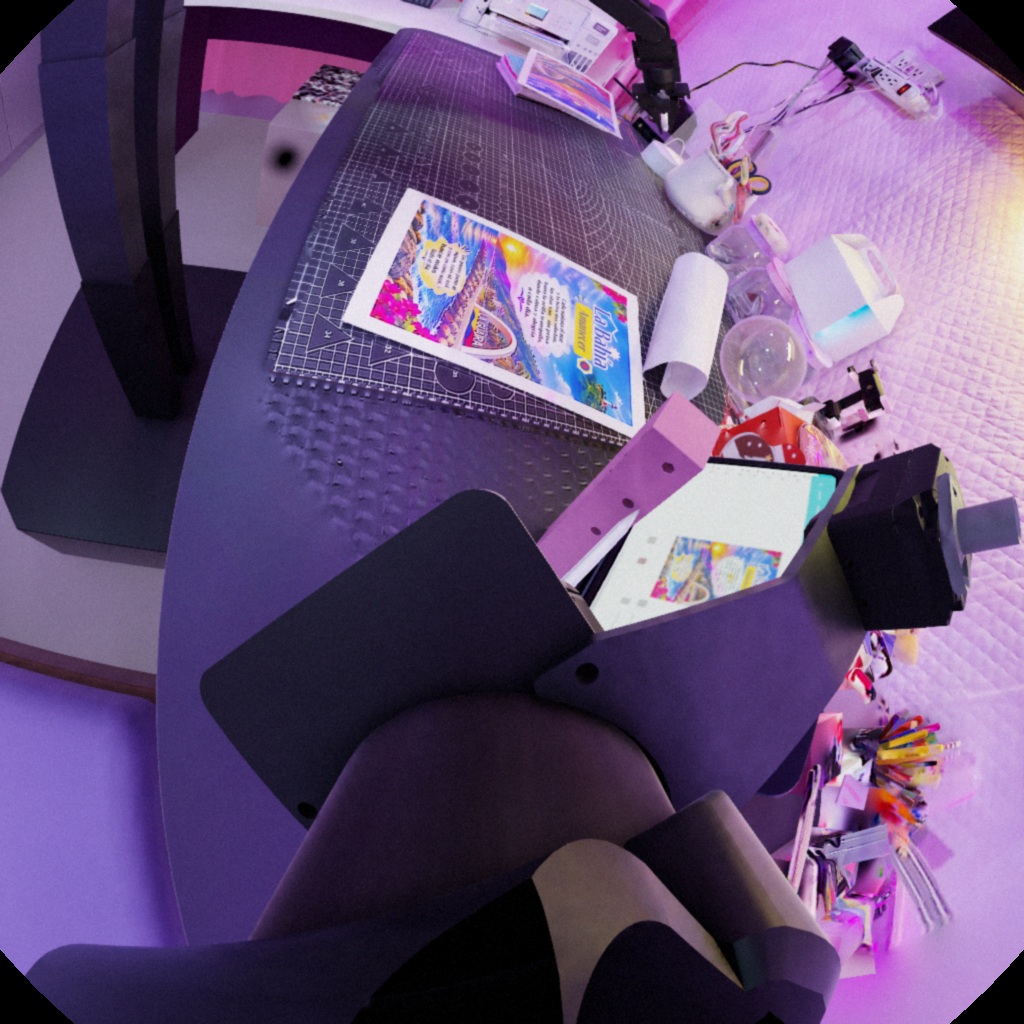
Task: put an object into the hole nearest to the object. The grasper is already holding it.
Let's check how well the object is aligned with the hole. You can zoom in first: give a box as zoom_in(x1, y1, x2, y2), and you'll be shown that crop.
zoom_in(580, 480, 680, 580)
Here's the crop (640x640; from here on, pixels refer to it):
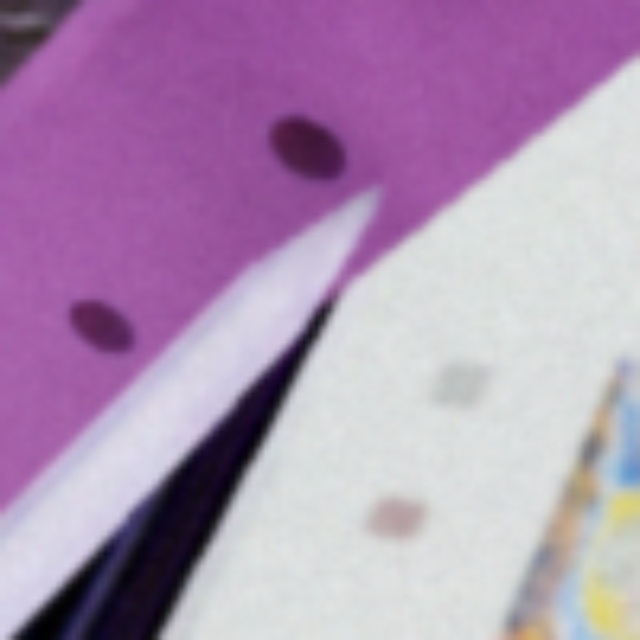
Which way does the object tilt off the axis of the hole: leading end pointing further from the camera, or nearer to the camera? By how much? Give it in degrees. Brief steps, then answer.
If it were straight, the object would be seen about 50° from end-on
It's seen about 39° from end-on
Its rear end leans 50 - 39 = 11° nearer to the camera, so its leading end points further from the camera
=> 11° further
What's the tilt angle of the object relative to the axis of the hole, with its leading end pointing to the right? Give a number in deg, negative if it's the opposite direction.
8
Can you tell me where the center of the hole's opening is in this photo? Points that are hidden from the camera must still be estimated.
(307, 148)
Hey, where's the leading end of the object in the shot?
(377, 191)
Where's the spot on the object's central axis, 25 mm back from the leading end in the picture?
(235, 341)
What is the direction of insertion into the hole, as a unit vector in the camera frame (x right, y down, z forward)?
[0.55, -0.66, 0.52]
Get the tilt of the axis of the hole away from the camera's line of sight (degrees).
50
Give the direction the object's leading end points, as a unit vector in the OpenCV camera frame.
[0.63, -0.46, 0.63]
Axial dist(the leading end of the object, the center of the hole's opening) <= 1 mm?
Yes
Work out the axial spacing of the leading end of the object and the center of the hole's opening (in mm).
0.6
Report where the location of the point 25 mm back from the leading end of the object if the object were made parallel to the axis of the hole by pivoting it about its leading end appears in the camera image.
(250, 403)
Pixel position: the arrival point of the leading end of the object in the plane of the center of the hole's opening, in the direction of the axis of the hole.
(380, 187)
